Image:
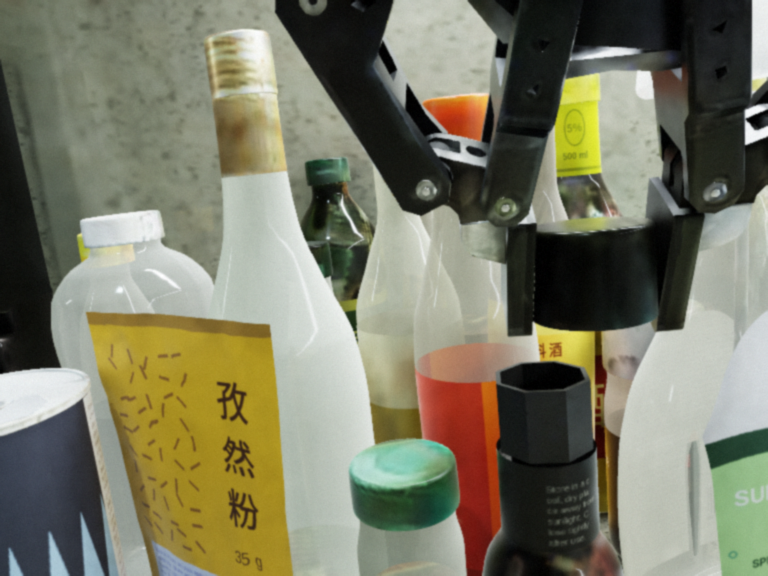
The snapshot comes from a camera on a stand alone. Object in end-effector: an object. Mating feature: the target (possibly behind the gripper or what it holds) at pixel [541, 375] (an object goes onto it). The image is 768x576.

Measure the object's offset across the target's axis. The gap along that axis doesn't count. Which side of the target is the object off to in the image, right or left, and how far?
Right, 15 mm
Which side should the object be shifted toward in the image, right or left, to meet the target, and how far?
Left, 15 mm
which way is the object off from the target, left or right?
right
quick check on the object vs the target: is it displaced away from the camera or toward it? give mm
toward the camera, 7 mm
